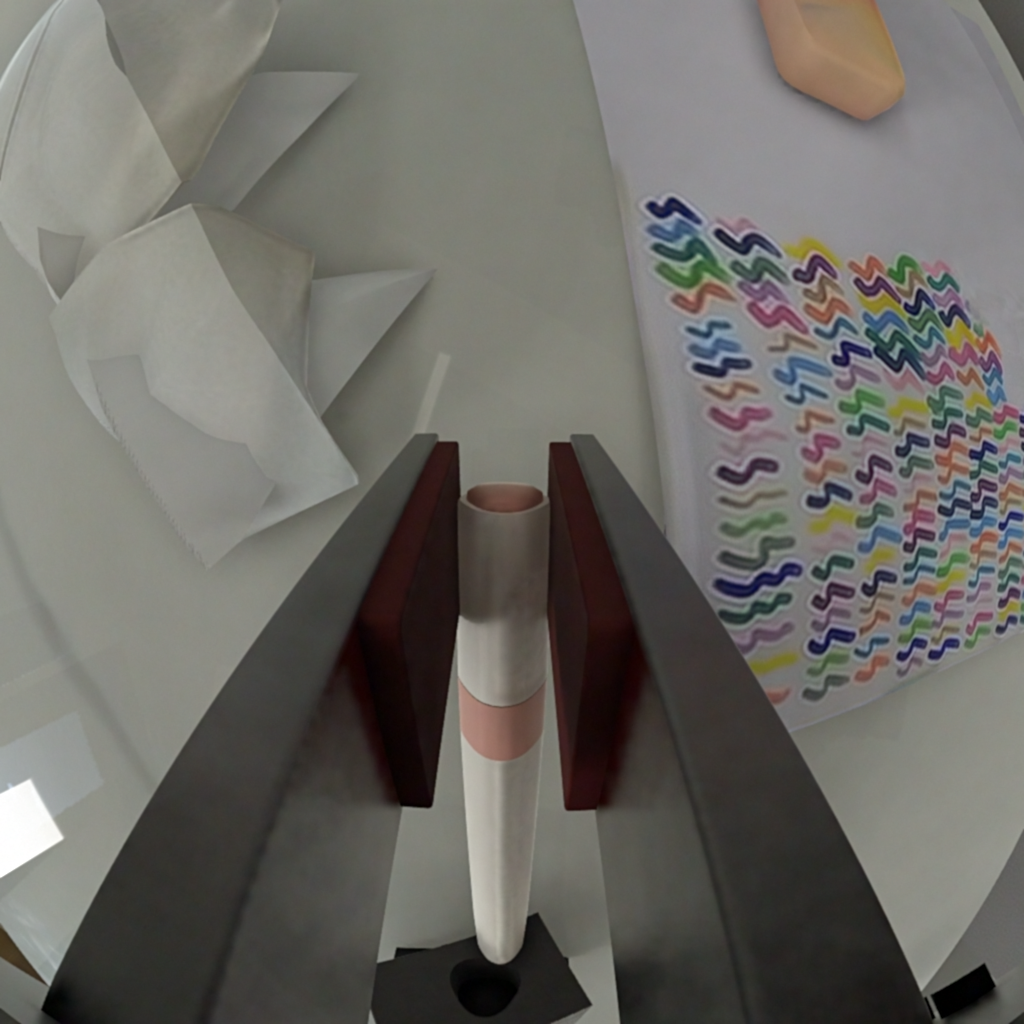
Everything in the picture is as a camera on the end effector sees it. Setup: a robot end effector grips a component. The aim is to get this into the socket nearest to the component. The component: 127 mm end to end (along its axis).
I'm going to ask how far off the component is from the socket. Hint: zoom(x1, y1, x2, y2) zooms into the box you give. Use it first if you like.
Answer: zoom(370, 794, 600, 1024)
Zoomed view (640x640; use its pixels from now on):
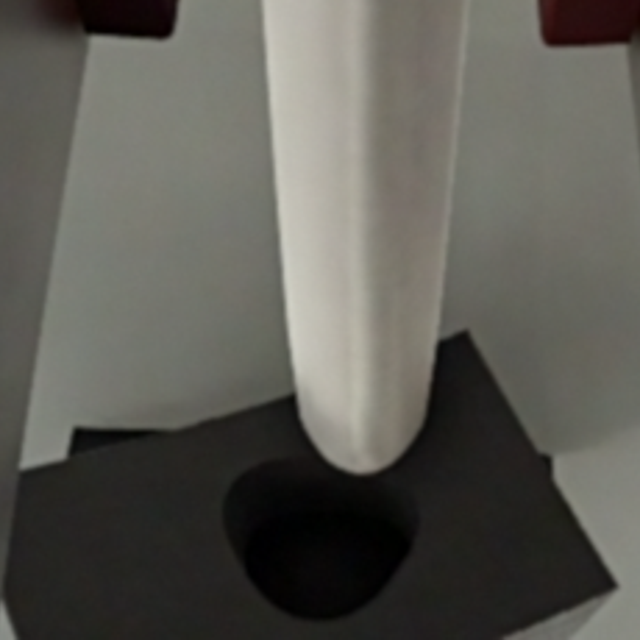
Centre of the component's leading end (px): [362, 421]
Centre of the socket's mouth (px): [320, 531]
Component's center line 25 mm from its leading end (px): [362, 310]
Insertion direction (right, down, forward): [-0.01, 0.90, 0.43]
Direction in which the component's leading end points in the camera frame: [-0.02, 0.96, 0.28]
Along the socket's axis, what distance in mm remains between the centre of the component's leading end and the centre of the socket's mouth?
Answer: Can't tell exactly when looking along the axis: about 0 to 10 mm. A look from the side would settle it.
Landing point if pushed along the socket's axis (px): [362, 424]
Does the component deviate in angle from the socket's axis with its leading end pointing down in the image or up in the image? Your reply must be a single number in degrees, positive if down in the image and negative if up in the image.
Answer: 9
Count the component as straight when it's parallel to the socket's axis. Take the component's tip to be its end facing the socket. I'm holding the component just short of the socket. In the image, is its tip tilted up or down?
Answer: Down
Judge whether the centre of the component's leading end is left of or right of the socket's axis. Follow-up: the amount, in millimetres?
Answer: 4 mm right
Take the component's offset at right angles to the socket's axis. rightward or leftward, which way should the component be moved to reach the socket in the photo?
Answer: leftward
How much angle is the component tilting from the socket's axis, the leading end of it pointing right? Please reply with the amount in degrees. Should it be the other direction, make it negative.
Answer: 0
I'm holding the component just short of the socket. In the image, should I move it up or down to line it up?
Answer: down
